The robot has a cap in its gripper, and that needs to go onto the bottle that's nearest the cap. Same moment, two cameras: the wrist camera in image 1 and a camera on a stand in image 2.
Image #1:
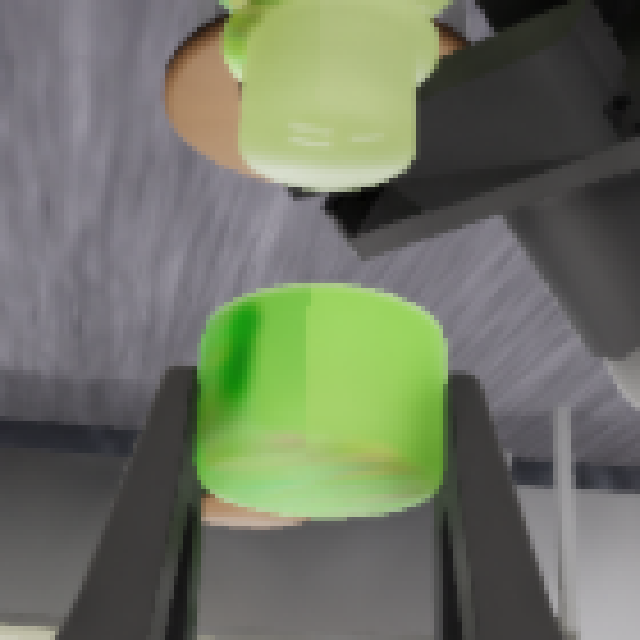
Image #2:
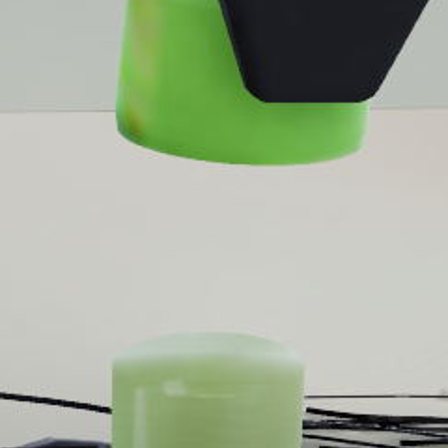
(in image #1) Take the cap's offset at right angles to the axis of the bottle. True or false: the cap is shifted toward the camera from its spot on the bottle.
True

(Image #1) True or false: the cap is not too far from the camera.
True

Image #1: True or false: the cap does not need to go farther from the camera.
False

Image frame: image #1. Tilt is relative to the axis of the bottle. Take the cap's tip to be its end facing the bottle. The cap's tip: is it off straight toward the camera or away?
Away, by 4°.

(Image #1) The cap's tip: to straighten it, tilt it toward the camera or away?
Toward, by 4°.

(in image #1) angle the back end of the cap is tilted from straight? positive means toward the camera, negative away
+4°
